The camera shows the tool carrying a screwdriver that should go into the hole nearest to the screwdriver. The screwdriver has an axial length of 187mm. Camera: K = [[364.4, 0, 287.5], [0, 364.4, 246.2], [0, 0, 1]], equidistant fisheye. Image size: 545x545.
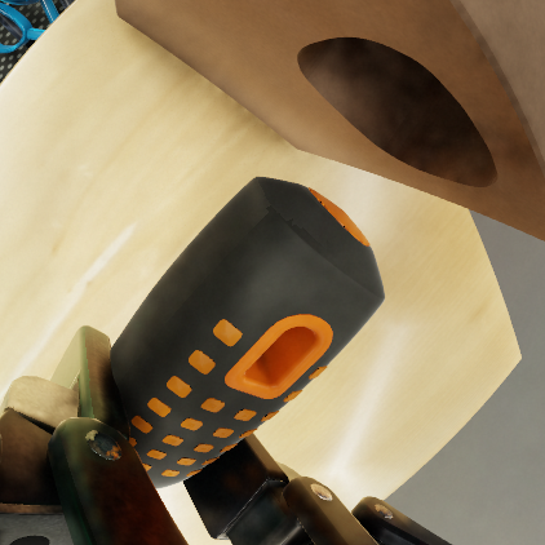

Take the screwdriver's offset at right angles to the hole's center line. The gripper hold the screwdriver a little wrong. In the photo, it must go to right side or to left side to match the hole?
Left side

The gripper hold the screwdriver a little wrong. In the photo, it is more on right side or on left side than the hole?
Right side

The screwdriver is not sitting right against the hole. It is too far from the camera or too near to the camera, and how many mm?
Too far from the camera, by 4 mm.

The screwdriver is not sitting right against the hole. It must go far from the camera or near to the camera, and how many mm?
Near to the camera, by 4 mm.

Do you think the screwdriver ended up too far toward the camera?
No

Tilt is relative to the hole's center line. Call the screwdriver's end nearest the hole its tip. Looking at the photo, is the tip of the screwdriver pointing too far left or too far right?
It's pointing too far right.

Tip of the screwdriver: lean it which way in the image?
Left

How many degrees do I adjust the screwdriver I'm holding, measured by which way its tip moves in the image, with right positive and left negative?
-7.3°

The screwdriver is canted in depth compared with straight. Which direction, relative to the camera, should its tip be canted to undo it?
Away from the camera

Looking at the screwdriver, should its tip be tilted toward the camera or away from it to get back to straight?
away

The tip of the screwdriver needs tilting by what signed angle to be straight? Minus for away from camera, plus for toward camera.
-8.0°
